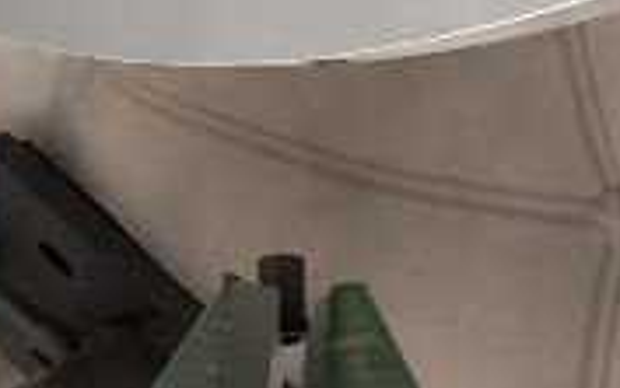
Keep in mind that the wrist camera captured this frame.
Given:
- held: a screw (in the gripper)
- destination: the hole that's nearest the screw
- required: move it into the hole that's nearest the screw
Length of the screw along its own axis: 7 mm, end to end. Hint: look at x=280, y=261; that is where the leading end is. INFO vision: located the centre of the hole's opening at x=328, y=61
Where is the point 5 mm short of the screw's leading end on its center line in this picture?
x=283, y=316
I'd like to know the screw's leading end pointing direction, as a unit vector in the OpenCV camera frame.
[-0.03, -0.89, 0.46]
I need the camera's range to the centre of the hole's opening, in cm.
15.6 cm
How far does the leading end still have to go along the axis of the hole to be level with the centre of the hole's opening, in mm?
17.4 mm
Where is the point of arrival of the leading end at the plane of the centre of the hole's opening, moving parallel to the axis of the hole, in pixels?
x=272, y=63
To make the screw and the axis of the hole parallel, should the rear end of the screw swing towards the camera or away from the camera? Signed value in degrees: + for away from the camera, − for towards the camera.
+23
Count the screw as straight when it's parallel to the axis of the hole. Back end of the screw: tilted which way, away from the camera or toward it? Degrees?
Toward the camera, 23°
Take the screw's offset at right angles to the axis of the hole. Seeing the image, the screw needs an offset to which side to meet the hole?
The right
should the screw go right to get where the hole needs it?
yes
